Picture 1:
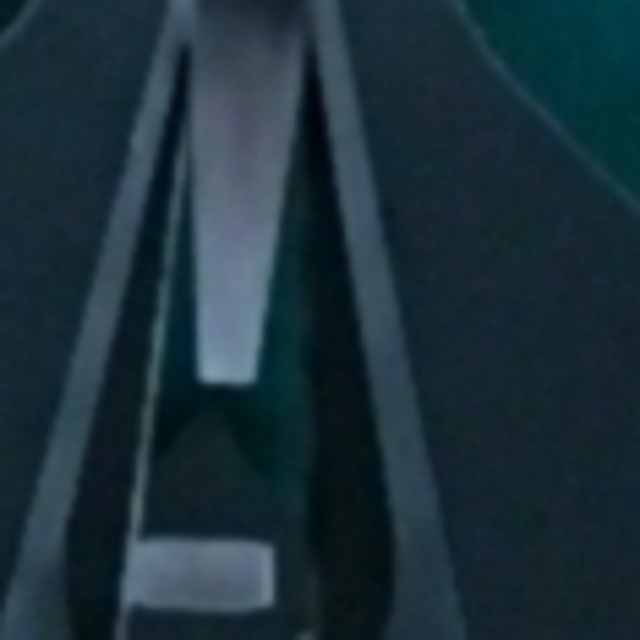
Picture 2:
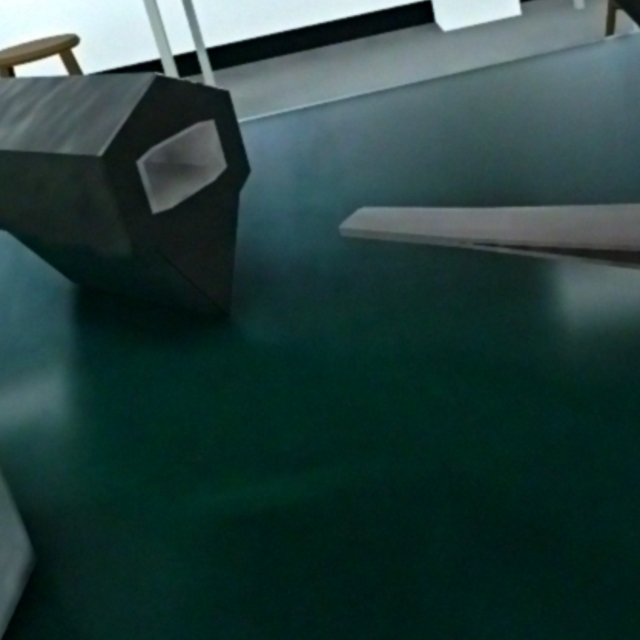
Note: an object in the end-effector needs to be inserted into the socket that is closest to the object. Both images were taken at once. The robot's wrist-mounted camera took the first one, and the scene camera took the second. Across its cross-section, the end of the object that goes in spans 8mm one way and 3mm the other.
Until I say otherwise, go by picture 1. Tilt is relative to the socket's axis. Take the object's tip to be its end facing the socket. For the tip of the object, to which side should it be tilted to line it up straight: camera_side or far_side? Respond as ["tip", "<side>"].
["tip", "camera_side"]
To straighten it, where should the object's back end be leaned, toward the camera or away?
It should be leaned away from the camera.
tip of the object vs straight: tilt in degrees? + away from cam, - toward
+5°
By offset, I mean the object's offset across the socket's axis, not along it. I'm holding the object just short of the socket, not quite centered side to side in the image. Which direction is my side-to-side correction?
Leftward.
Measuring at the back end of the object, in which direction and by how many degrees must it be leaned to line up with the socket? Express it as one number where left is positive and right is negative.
+3°
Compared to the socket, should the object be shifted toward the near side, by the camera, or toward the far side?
Toward the near side, 4.2 mm.
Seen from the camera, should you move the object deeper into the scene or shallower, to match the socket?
Shallower
